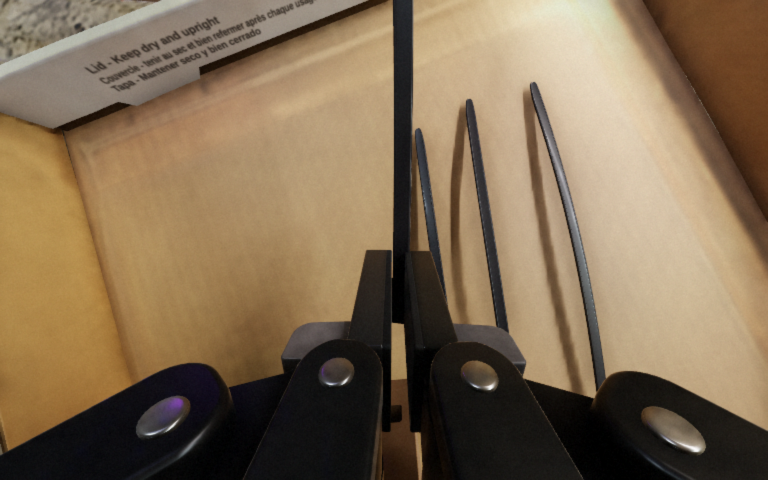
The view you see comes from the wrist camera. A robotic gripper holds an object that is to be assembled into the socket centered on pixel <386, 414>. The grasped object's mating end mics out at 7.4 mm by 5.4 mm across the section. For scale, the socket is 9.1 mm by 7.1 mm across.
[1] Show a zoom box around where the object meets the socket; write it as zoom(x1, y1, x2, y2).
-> zoom(280, 220, 540, 480)
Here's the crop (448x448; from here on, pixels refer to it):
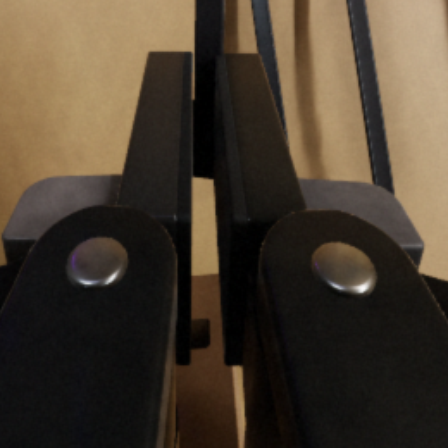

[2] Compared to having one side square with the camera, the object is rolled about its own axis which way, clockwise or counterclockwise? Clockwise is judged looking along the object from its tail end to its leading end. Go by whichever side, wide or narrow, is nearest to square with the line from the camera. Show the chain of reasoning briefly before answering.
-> Across its leading end, its midline runs from (184, 170) to (226, 174)
Square to the camera, that would run from (184, 172) to (227, 172)
So it's rolled about 11° clockwise
=> clockwise

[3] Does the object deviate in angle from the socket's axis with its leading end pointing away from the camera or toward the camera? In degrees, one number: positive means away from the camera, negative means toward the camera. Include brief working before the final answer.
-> If it were straight, the object would be seen about 67° from end-on
It's seen about 59° from end-on
Its tail end leans 67 - 59 = 8° toward the camera, so its leading end points away from the camera
=> 8

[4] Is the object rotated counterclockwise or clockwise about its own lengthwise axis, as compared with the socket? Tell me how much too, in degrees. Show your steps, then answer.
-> Across its leading end, its midline runs from (184, 170) to (226, 174)
Matched to the socket, that would run from (184, 172) to (227, 172)
So it's rolled about 12° clockwise
=> clockwise, 12°

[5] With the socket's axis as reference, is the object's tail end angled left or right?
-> right

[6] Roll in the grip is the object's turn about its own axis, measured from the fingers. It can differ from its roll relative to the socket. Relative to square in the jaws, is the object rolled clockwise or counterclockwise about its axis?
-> clockwise

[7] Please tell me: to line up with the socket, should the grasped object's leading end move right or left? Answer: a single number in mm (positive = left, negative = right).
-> 7.2

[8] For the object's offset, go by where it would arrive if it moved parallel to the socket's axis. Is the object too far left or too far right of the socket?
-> right

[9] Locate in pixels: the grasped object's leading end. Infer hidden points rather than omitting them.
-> (205, 172)

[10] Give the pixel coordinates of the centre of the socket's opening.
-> (184, 334)

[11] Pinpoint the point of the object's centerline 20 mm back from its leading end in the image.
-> (203, 61)

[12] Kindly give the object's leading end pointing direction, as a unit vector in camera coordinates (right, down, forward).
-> [0.03, 0.97, 0.26]

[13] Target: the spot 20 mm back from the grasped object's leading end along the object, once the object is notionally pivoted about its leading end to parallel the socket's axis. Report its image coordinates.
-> (191, 58)

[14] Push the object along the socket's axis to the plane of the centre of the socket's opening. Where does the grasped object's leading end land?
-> (224, 327)
